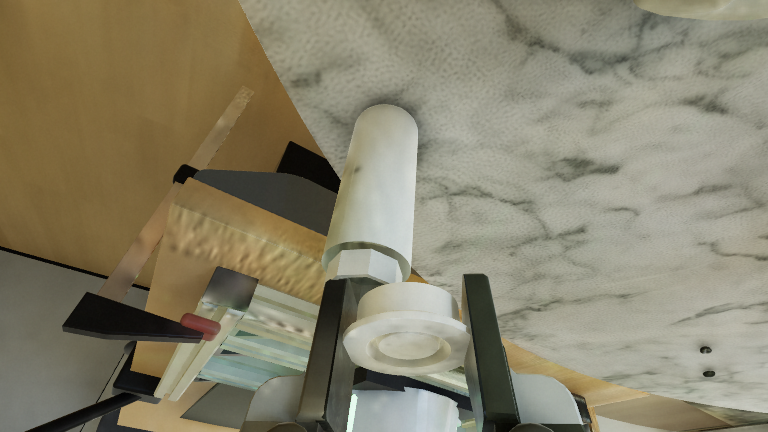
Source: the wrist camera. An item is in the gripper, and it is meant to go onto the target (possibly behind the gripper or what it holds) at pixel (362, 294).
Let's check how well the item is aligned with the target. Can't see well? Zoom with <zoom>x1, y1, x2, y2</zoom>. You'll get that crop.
<zoom>270, 132, 570, 432</zoom>
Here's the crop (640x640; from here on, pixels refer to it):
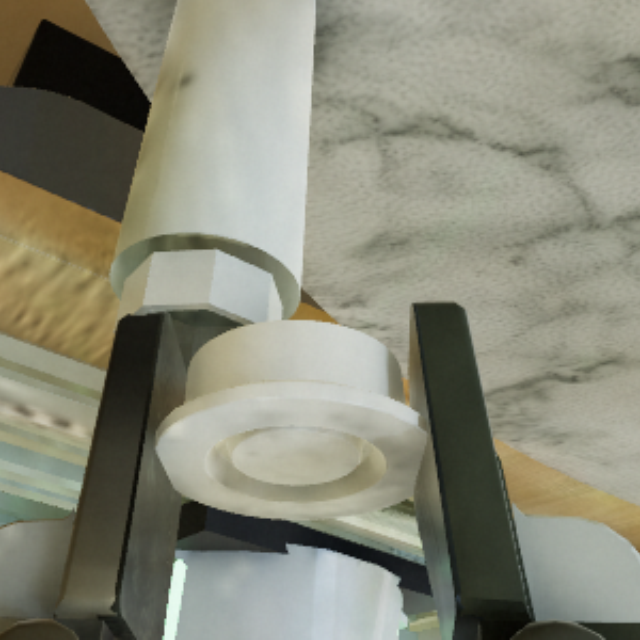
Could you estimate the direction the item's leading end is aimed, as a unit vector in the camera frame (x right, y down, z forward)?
[0.03, -0.72, 0.69]
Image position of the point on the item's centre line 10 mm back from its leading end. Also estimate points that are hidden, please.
[294, 450]
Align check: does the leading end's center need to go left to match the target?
Yes
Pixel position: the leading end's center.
[293, 377]
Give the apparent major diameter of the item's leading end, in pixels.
213
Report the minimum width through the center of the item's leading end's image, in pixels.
108
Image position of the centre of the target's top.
[196, 345]
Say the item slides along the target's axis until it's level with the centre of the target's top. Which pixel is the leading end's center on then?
[295, 352]
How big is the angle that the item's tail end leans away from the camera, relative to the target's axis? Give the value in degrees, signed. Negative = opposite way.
-3
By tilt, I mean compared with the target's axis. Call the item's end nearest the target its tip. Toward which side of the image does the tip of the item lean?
Left
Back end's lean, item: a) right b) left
a
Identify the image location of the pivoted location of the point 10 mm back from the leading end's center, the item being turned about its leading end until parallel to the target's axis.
[289, 451]
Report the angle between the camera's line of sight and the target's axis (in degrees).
62
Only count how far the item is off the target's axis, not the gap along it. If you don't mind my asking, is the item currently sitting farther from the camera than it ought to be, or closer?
closer
